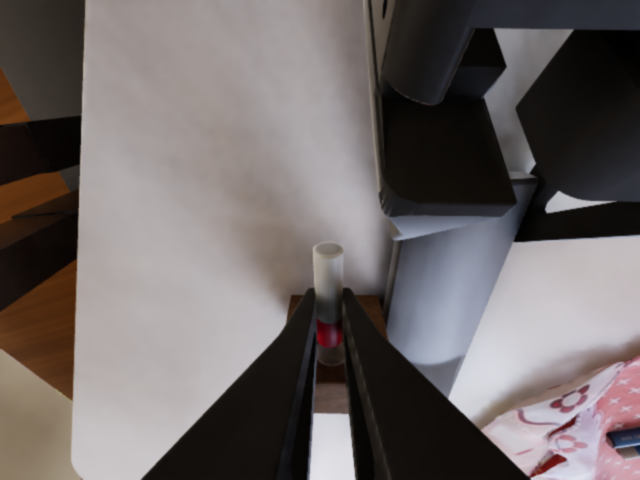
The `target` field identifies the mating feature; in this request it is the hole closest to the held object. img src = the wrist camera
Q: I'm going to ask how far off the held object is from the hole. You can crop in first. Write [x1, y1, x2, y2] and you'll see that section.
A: [260, 240, 410, 390]
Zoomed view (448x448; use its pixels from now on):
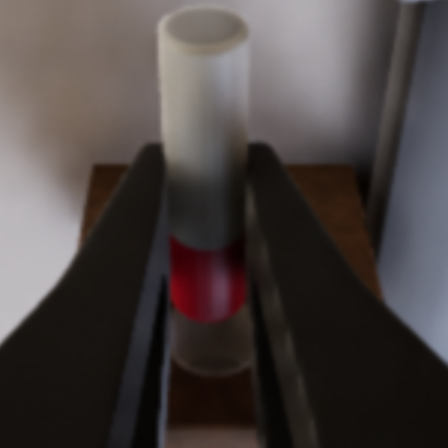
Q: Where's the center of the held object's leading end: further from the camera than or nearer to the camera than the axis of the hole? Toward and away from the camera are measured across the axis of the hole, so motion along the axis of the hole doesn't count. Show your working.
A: Leading end at [208, 299], hole at [214, 332]
Gap along the axis ≈ 4.7 mm
Pushed straight in, it lands at [208, 323]
Its miss has a component of 9.0 px further from the camera
Scale that way ≈ 5.91 px/mm
Offset = 9.0 / 5.91 = 1.5 mm
So: further
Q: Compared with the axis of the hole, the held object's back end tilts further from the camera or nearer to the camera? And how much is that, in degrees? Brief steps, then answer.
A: If it were straight, the held object would be seen about 41° from end-on
It's seen about 41° from end-on
Its back end leans 41 - 41 = 0°
So: 0°
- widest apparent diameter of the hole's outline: 91 px
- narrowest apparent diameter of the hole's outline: 76 px
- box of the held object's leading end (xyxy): [172, 271, 244, 329]
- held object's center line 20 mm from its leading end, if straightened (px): [207, 188]
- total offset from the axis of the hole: 1.7 mm
